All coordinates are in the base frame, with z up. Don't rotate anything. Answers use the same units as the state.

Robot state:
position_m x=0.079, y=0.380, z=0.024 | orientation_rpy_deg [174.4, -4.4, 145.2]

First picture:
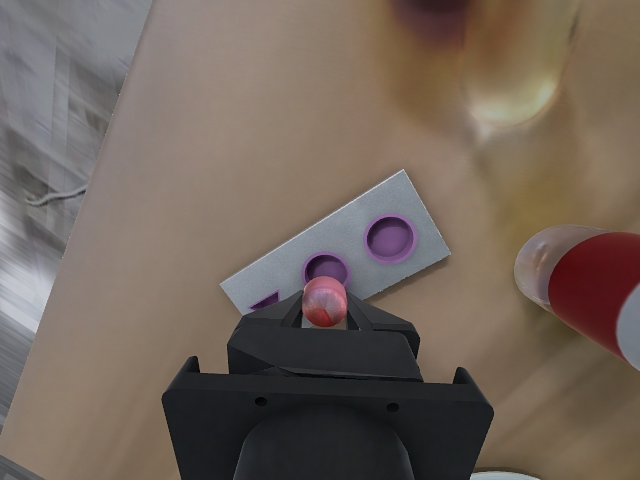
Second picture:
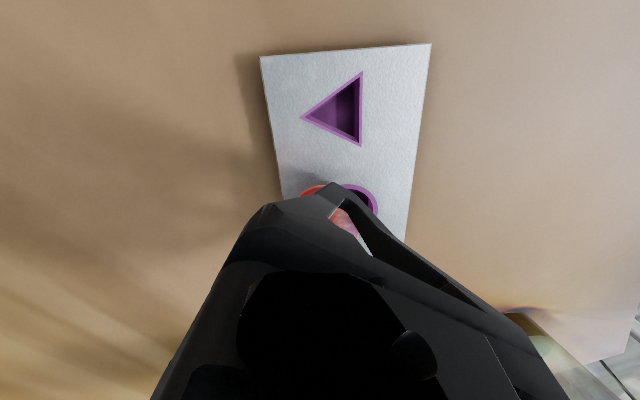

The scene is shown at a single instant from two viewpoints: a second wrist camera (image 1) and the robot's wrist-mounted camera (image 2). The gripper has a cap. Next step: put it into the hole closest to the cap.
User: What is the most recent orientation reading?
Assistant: [174.4, -4.4, 145.2]

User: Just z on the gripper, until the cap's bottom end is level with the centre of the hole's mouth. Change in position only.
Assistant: x=0.000, y=0.000, z=-0.007

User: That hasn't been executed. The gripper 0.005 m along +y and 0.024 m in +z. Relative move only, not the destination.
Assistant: x=0.000, y=0.005, z=0.024
